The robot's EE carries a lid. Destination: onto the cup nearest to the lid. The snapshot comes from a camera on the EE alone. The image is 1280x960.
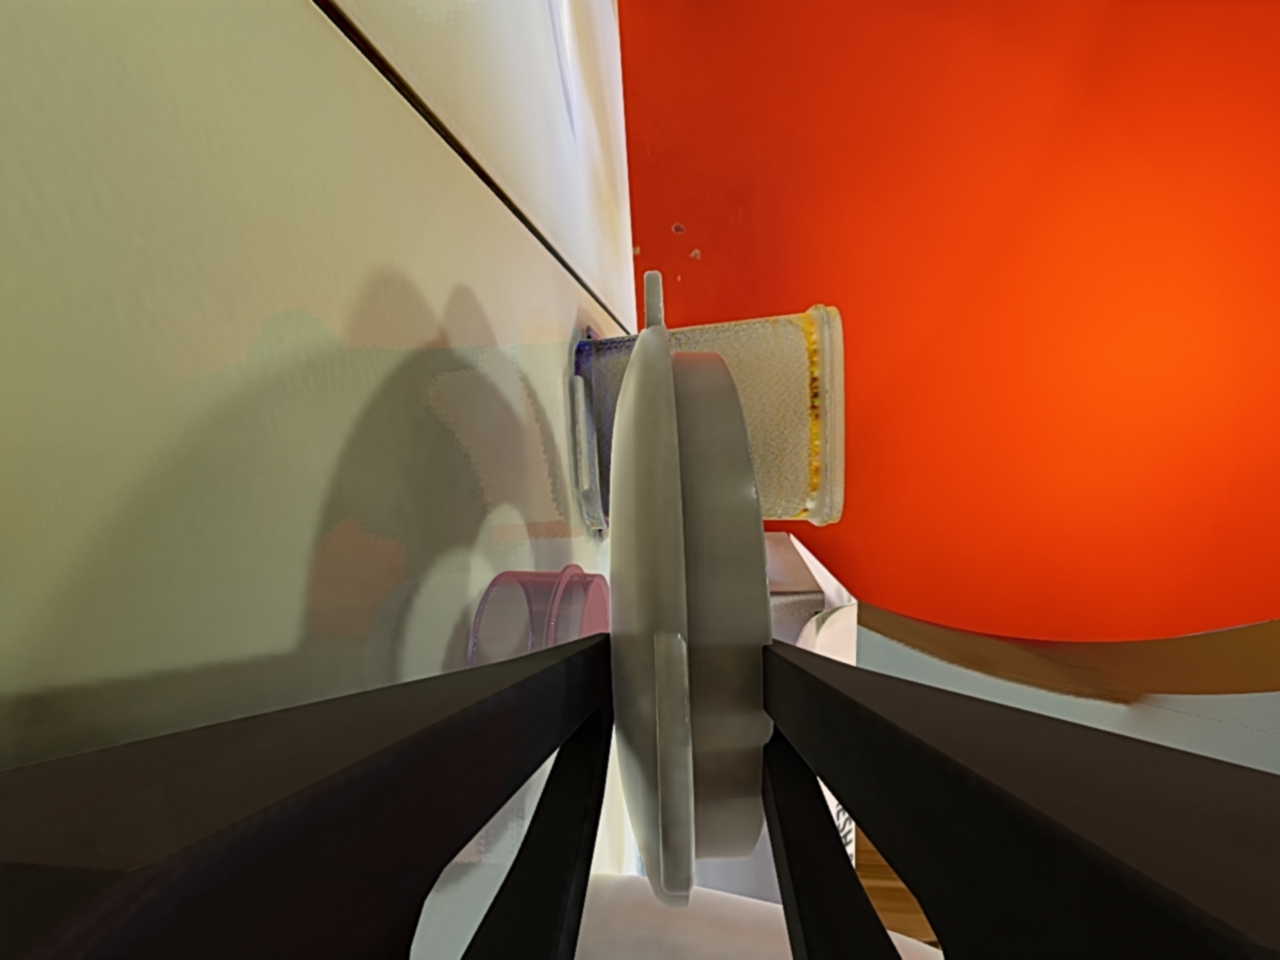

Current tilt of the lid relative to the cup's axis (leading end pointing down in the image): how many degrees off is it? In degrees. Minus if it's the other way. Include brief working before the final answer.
Leading end at [624, 578]
20 mm back along its center line: [693, 576]
If it were straight, that would be at [694, 577]
The difference has a component of 1.3 px up in the image
At about 3.57 px/mm, that's 1.3 / 3.57 = 0.4 mm
Its tail end leans asin(0.4 / 20) = 1° that way, so its leading end points down in the image
Answer: 1
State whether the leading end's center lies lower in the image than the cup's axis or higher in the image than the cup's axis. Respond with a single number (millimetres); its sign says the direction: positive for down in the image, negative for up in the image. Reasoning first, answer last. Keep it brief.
Leading end at [624, 578], cup at [600, 644]
Gap along the axis ≈ 7.8 mm
Pushed straight on, it lands at [598, 578]
Its miss has a component of 65.8 px up in the image
Scale that way ≈ 3.59 px/mm
Offset = 65.8 / 3.59 = 18.3 mm
Answer: -18.3
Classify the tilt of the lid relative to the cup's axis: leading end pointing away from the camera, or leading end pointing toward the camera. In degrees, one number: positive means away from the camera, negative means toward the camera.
-7
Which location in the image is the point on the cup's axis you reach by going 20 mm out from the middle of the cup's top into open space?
[669, 645]
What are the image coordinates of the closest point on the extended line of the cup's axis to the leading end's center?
[626, 644]
